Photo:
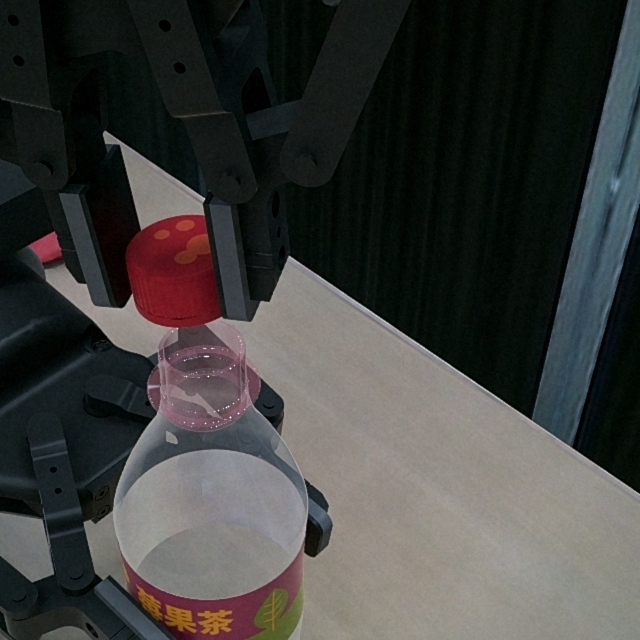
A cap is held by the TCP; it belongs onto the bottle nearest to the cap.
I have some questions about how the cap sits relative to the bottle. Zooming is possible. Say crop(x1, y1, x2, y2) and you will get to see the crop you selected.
crop(70, 240, 300, 470)
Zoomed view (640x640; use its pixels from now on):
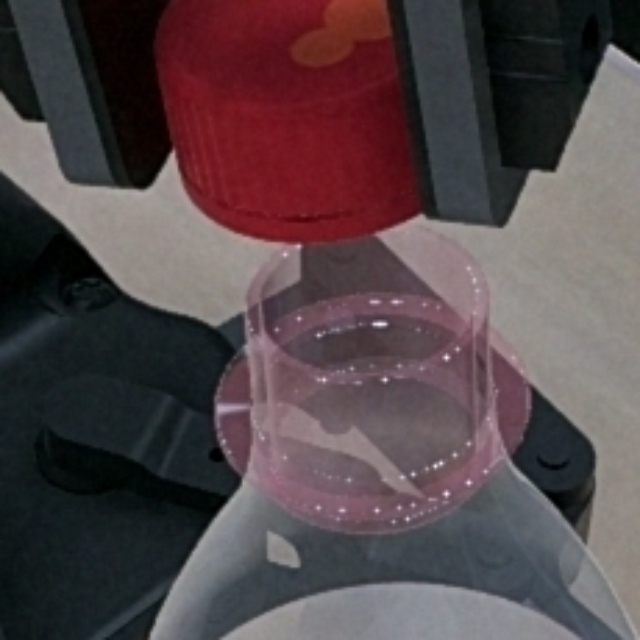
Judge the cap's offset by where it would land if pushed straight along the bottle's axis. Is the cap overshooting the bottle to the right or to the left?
left
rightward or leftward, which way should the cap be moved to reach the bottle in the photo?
rightward
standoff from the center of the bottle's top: 24.1 mm
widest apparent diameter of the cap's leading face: 312 px
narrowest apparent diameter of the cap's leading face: 186 px
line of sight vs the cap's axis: 53°
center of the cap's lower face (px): (334,145)
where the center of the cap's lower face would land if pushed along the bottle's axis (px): (351,329)
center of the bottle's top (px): (366,297)
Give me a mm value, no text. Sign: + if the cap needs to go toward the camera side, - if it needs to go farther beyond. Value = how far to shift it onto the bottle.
-4.6
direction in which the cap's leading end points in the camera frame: [0.09, 0.77, 0.64]
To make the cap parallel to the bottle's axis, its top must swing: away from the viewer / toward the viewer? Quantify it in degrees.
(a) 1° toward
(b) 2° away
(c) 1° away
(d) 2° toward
d
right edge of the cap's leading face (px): (487,120)
